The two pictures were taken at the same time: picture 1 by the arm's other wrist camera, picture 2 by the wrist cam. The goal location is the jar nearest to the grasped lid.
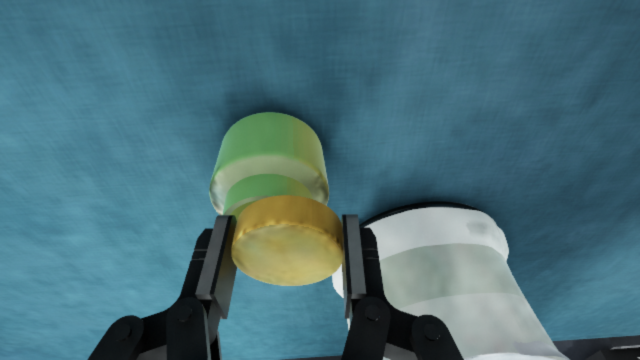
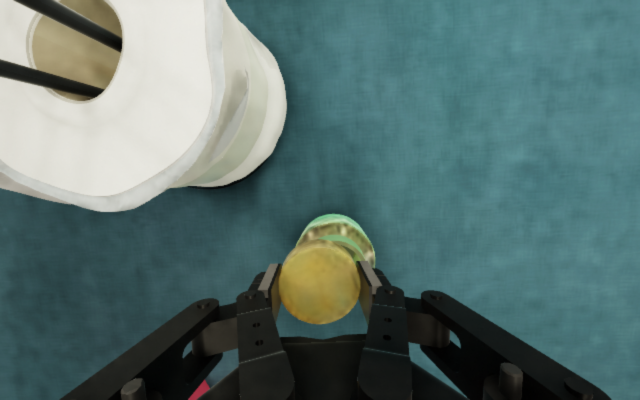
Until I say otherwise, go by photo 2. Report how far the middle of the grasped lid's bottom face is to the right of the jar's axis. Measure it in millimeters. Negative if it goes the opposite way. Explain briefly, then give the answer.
Leading end at (319, 275), jar at (334, 272)
Gap along the axis ≈ 3.1 mm
Pushed straight on, it lands at (319, 273)
Its miss has a component of 15.0 px left
Scale that way ≈ 1.57 px/mm
Offset = 15.0 / 1.57 = 9.6 mm
=> -9.6
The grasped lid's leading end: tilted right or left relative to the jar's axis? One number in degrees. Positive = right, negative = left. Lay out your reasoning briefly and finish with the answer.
Leading end at (319, 275)
10 mm back along its center line: (319, 283)
If it were straight, that would be at (318, 283)
The difference has a component of 1.1 px right
At about 1.71 px/mm, that's 1.1 / 1.71 = 0.6 mm
Its back end leans asin(0.6 / 10) = 3° that way, so its leading end points left
=> -3
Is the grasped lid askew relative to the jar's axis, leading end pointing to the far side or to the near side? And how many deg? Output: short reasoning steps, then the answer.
Leading end at (319, 275)
10 mm back along its center line: (319, 283)
If it were straight, that would be at (318, 283)
The difference has a component of 0.0 px to the far side
At about 1.61 px/mm, that's 0.0 / 1.61 = 0.0 mm
Its back end leans asin(0.0 / 10) = 0° that way
=> 0°
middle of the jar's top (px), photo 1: (268, 226)
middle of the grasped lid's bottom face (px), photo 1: (289, 230)
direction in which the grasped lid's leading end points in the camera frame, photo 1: [0.00, -0.70, 0.71]
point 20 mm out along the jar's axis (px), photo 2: (334, 288)
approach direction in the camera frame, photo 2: [0.04, -0.15, 0.99]
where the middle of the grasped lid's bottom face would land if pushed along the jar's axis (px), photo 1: (289, 225)
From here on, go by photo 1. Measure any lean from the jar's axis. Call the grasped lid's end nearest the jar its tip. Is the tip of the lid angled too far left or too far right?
Too far right
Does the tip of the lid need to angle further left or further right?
Further left
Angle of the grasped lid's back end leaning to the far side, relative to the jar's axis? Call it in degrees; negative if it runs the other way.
0
